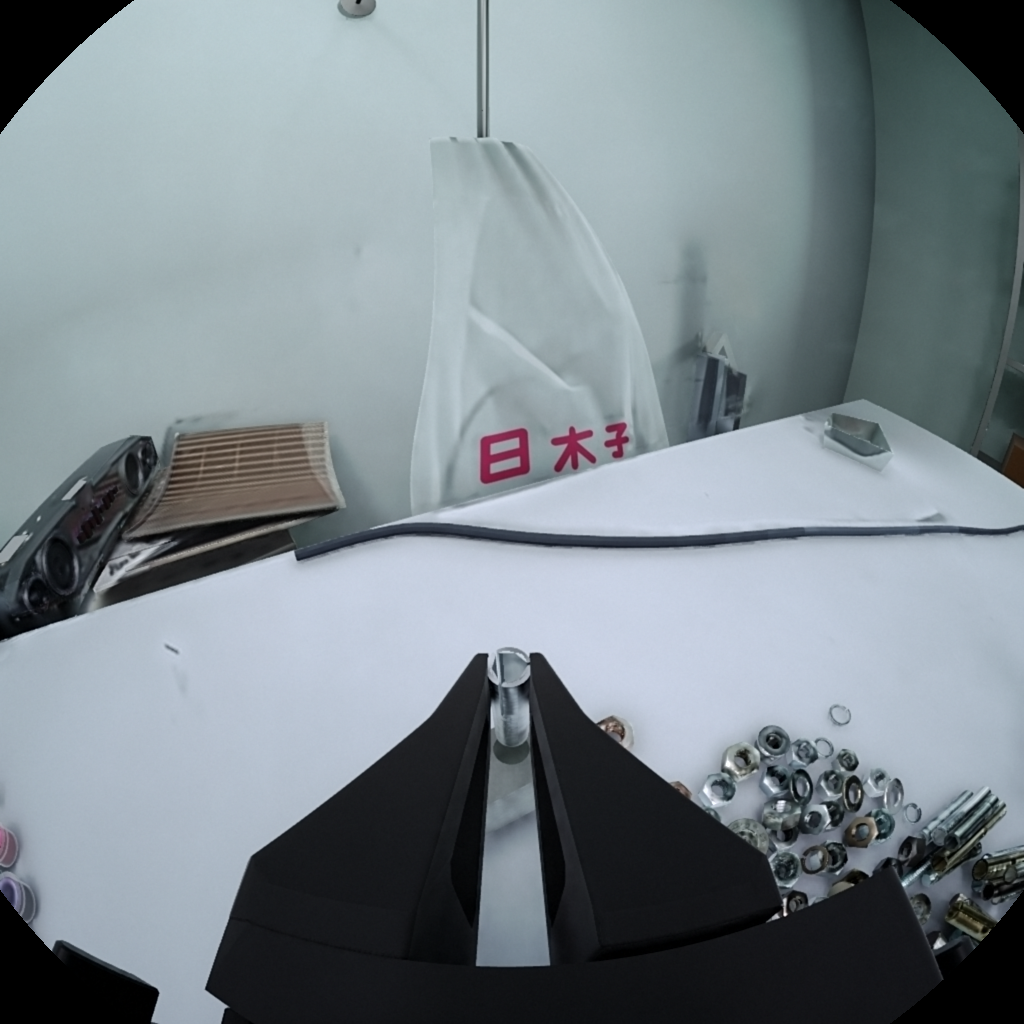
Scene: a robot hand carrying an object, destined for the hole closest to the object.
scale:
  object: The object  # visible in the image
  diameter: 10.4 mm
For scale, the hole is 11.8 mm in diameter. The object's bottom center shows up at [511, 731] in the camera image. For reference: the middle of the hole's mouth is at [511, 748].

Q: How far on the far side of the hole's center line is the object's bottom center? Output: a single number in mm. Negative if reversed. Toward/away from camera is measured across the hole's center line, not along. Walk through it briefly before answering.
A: Bottom at [511, 731], hole at [511, 748]
Gap along the axis ≈ 7.5 mm
Pushed straight in, it lands at [512, 741]
Its miss has a component of 6.8 px away from the camera
Scale that way ≈ 2.62 px/mm
Offset = 6.8 / 2.62 = 2.6 mm
=> 2.6
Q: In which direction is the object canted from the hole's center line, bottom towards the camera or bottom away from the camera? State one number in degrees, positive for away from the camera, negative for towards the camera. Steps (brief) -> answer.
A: Bottom at [511, 731]
30 mm back along its center line: [510, 695]
If it were straight, that would be at [511, 680]
The difference has a component of 14.6 px towards the camera
At about 3.11 px/mm, that's 14.6 / 3.11 = 4.7 mm
Its tail end leans asin(4.7 / 30) = 9° that way, so its bottom points away from the camera
=> 9
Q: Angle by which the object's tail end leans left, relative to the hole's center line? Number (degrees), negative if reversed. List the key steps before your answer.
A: Bottom at [511, 731]
30 mm back along its center line: [510, 695]
If it were straight, that would be at [511, 680]
The difference has a component of 1.5 px left
At about 3.83 px/mm, that's 1.5 / 3.83 = 0.4 mm
Its tail end leans asin(0.4 / 30) = 1° that way, so its bottom points right
=> 1
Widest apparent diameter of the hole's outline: 36 px
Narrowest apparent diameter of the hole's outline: 31 px
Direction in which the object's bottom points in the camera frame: [0.02, 0.74, 0.68]
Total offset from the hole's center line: 2.6 mm
